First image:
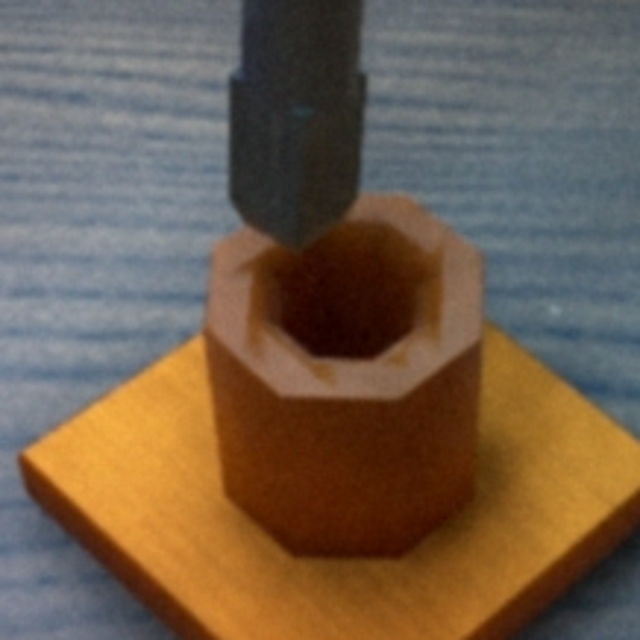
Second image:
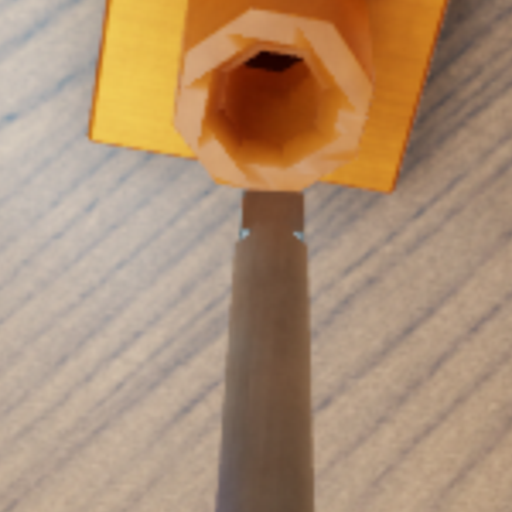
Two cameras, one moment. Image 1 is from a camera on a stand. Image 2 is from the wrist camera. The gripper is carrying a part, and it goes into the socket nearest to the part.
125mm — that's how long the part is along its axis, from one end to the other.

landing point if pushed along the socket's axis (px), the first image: (300, 337)

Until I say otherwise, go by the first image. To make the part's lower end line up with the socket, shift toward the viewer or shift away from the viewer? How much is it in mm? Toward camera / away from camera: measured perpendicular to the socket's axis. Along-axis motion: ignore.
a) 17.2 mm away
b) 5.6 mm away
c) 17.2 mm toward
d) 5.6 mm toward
b

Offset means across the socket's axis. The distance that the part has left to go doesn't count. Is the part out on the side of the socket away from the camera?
No
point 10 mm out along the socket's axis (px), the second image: (272, 140)
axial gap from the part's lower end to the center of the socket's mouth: 15.8 mm
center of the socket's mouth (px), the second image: (272, 106)
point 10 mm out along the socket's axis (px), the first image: (344, 219)
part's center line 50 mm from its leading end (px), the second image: (267, 391)
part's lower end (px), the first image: (292, 222)
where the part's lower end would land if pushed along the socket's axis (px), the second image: (271, 154)

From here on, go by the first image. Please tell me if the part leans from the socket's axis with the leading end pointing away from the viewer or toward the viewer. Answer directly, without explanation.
toward
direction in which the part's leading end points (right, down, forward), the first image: [-0.19, 0.69, 0.70]

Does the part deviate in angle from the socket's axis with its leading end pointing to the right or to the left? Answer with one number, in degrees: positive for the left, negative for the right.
4.4

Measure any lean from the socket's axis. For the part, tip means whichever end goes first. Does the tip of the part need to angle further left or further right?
Further right
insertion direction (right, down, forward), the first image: [-0.13, 0.61, 0.78]
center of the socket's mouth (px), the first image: (347, 290)

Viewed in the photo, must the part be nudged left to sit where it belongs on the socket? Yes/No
No

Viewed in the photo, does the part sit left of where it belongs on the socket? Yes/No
Yes
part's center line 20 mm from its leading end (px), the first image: (300, 32)
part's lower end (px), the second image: (271, 211)

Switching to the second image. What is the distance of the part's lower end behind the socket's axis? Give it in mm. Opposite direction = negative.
7.2

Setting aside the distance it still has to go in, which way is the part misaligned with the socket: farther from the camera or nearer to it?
Farther
